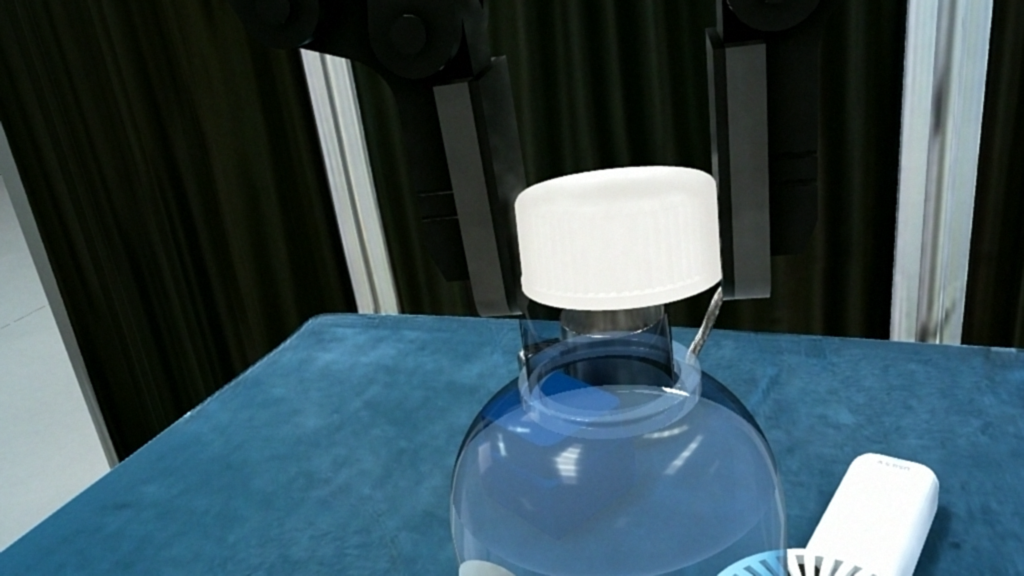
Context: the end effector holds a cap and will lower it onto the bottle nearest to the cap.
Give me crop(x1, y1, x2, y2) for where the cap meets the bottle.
crop(410, 70, 860, 520)
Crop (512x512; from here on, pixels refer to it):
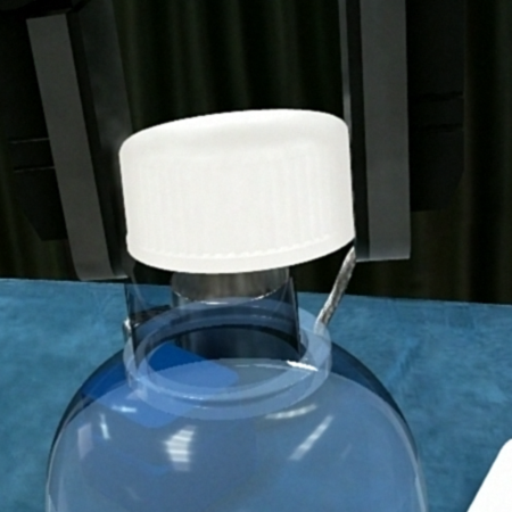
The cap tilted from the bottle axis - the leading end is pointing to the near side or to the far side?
Near side
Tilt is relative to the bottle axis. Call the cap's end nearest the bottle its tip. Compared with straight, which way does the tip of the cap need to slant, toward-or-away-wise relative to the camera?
Away from the camera
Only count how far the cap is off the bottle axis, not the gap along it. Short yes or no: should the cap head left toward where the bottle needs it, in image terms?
Yes
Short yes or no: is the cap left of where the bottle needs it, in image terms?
No
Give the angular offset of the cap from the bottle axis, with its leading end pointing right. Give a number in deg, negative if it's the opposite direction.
0.0
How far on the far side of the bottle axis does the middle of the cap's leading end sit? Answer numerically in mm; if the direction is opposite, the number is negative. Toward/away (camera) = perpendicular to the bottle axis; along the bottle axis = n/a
-5
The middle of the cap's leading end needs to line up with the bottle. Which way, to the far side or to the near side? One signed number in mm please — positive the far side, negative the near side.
5
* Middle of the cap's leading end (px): [240, 235]
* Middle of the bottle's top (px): [225, 342]
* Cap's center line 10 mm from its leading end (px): [234, 165]
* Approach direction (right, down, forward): [0.13, 0.91, 0.39]
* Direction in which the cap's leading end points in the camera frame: [0.12, 0.95, 0.29]
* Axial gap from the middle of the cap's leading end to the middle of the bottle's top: 19 mm
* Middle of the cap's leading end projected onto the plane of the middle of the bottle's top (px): [250, 356]
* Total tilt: 5.8°
